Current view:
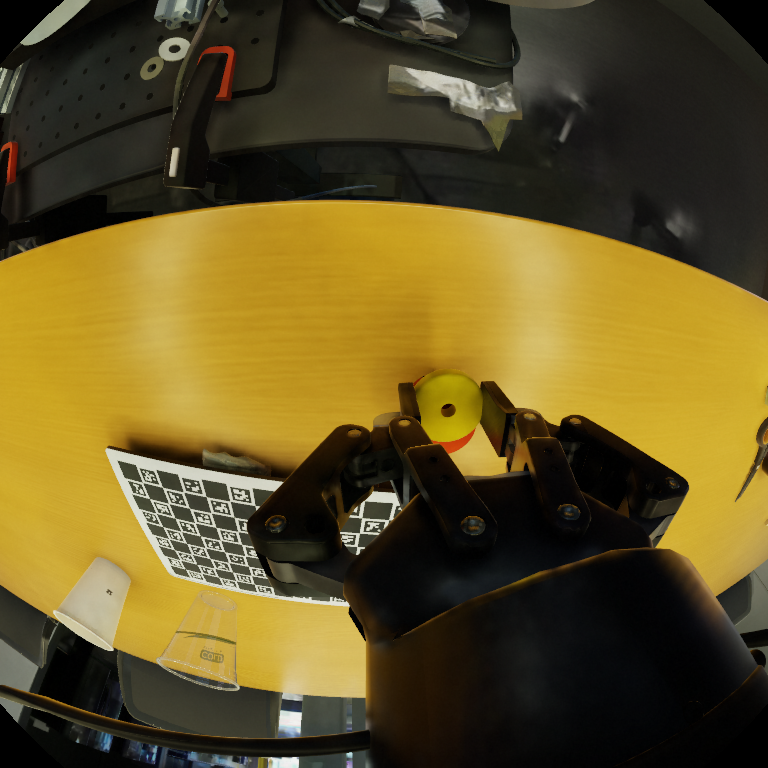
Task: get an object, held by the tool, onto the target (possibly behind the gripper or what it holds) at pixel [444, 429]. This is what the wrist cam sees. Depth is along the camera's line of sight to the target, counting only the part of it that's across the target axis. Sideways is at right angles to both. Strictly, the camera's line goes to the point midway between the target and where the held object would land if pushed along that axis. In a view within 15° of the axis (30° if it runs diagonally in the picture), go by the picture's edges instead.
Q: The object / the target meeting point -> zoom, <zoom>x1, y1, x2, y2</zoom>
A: <zoom>330, 280, 520, 470</zoom>
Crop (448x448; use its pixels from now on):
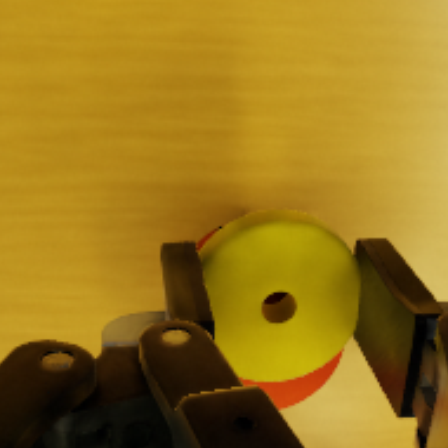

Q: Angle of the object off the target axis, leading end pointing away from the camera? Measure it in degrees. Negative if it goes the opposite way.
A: 3

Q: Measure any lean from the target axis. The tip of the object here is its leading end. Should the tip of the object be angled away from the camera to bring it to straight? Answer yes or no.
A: no

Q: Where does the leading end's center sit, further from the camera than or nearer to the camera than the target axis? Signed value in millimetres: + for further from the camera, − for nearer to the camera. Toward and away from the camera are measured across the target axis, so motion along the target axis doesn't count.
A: -18

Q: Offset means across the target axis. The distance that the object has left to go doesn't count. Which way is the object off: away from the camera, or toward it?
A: toward

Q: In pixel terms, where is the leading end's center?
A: (271, 288)

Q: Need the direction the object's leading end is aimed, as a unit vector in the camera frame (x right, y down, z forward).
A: [-0.02, -0.39, 0.92]

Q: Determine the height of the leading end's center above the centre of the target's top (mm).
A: 4 mm

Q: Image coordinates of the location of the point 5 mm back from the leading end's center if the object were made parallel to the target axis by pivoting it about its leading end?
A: (275, 299)

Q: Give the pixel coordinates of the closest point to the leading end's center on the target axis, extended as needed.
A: (272, 360)

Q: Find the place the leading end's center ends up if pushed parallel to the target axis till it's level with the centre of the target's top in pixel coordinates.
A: (267, 280)

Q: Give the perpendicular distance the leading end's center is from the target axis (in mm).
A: 19 mm
